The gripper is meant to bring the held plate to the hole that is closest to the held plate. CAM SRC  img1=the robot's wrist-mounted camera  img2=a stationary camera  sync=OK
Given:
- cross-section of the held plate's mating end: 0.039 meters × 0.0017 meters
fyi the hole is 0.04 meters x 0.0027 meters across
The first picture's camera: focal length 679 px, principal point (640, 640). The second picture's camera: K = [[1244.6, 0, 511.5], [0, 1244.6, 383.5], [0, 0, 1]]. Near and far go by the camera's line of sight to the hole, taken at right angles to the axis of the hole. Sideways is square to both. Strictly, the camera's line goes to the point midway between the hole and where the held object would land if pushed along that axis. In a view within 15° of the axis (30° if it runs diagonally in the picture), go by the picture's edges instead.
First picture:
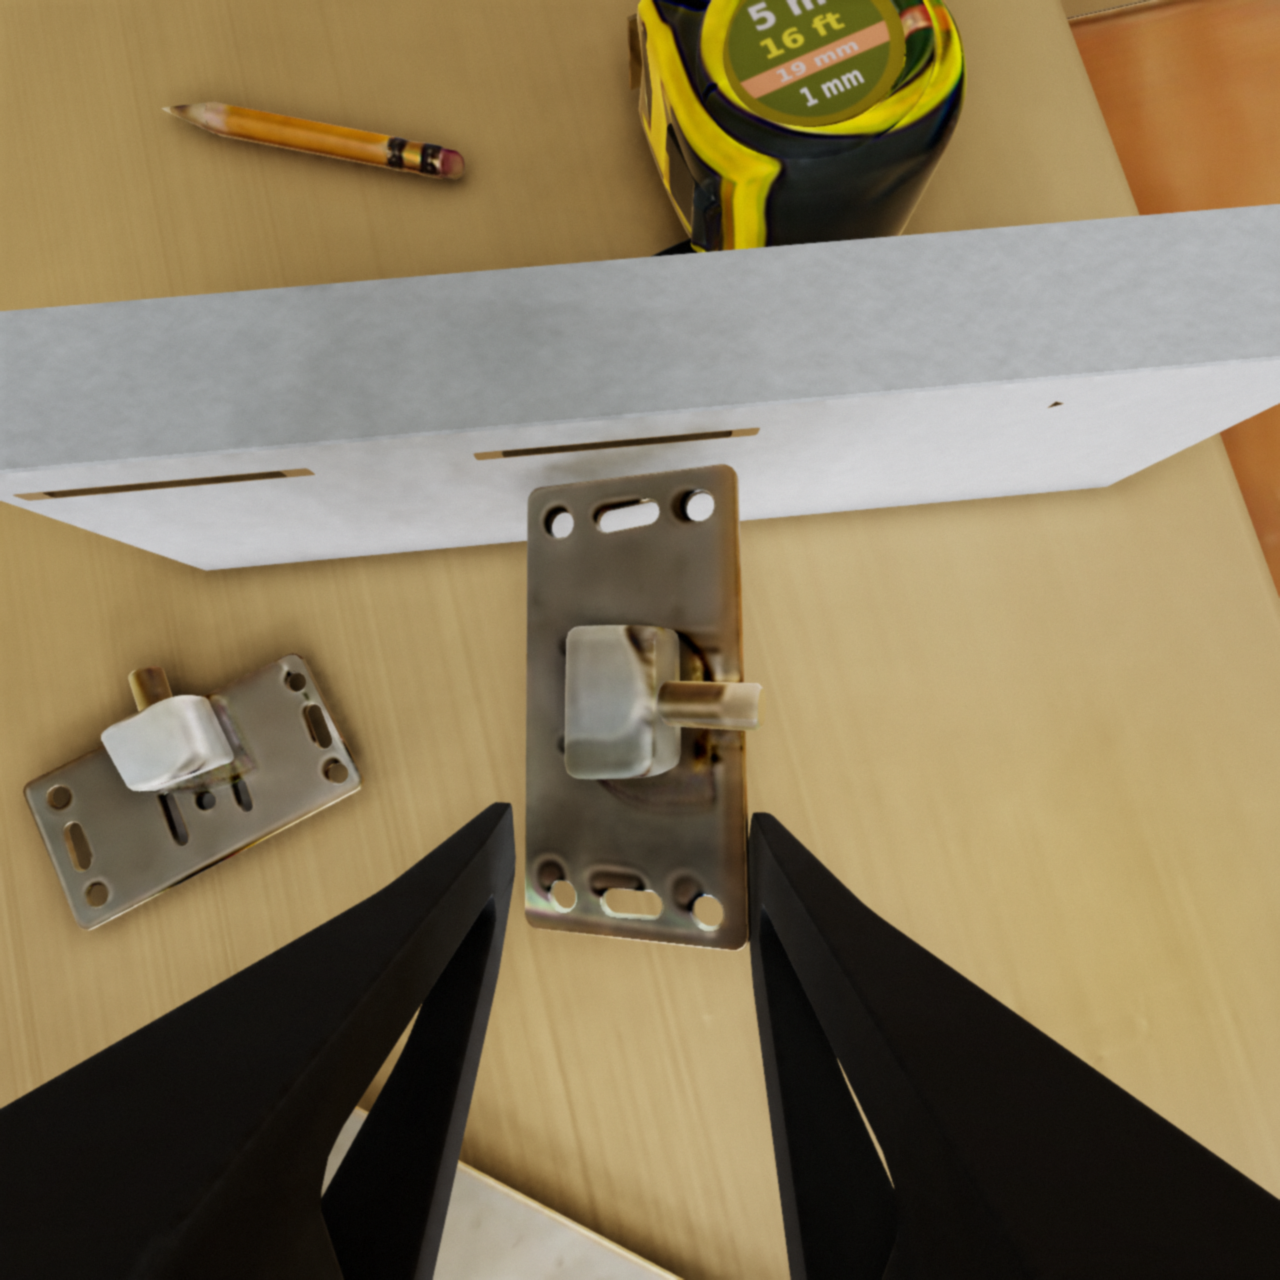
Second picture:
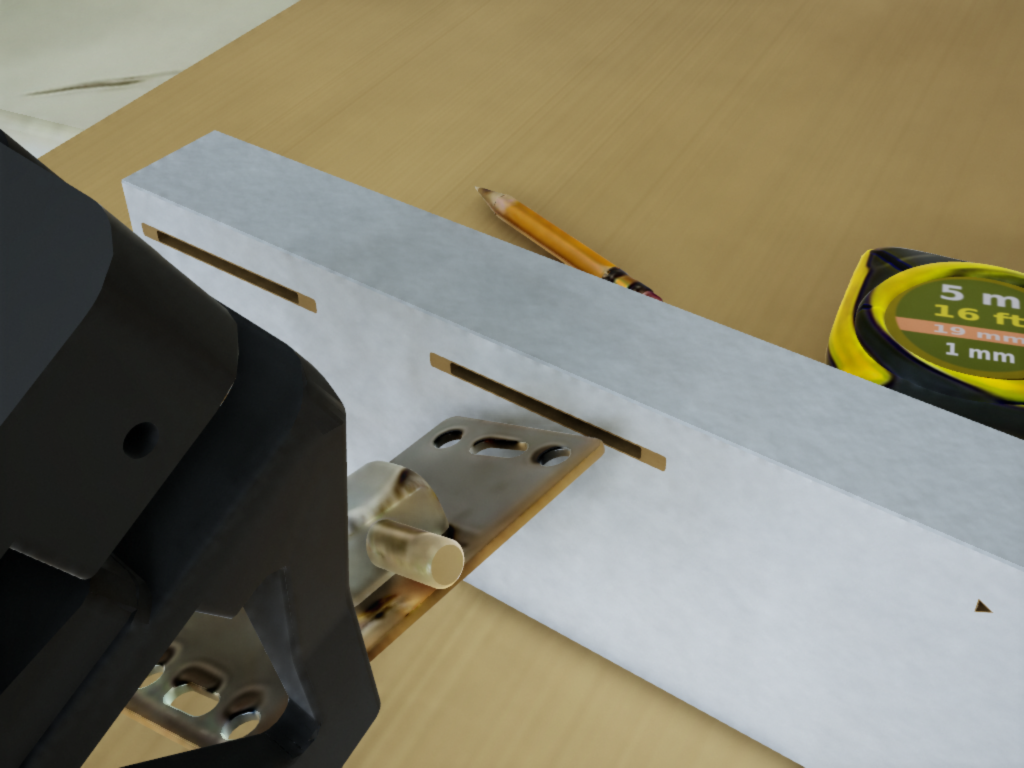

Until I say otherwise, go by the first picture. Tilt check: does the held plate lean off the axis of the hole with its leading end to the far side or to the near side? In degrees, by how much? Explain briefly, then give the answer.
If it were straight, the held plate would be seen about 70° from end-on
It's seen about 71° from end-on
Its tail end leans 71 - 70 = 1° to the far side, so its leading end points to the near side
Final answer: 1° to the near side

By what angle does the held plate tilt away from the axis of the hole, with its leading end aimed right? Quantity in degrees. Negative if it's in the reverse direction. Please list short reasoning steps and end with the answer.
Leading end at (625, 475)
50 mm back along its center line: (629, 769)
If it were straight, that would be at (654, 768)
The difference has a component of 25.3 px left
At about 6.06 px/mm, that's 25.3 / 6.06 = 4.2 mm
Its tail end leans asin(4.2 / 50) = 5° that way, so its leading end points right
Final answer: 5

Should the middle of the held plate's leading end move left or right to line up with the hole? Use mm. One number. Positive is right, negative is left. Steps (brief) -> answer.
Leading end at (625, 475), hole at (617, 444)
Gap along the axis ≈ 5.7 mm
Pushed straight in, it lands at (622, 443)
Its miss has a component of 4.8 px right
Scale that way ≈ 5.77 px/mm
Offset = 4.8 / 5.77 = 0.8 mm
Final answer: -0.8

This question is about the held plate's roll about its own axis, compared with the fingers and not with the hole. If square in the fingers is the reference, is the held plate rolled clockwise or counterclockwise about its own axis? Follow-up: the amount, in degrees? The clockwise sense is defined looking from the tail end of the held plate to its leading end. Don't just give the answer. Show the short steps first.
Across its leading end, its midline runs from (530, 489) to (732, 459)
Square in the fingers, that would run from (515, 477) to (735, 473)
So it's rolled about 22° counterclockwise
Final answer: 22° counterclockwise

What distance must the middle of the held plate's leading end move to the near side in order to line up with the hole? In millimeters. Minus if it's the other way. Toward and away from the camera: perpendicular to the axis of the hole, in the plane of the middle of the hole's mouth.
0.0

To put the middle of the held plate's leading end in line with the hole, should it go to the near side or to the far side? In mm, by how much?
0.0 mm

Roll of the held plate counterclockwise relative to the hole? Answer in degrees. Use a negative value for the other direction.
23

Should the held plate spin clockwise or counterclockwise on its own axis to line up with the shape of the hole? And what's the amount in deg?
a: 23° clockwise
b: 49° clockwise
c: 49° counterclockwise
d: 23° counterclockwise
a
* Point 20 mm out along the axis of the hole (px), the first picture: (628, 556)
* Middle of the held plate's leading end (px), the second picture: (526, 428)
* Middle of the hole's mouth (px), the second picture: (541, 408)
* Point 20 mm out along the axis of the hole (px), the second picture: (472, 473)
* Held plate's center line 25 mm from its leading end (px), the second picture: (425, 511)
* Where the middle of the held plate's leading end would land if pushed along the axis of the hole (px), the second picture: (545, 410)

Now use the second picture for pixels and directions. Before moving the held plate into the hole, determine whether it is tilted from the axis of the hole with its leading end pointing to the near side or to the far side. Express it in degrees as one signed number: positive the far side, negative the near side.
-4

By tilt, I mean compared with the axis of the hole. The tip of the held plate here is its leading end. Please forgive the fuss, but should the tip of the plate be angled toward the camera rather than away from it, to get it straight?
No
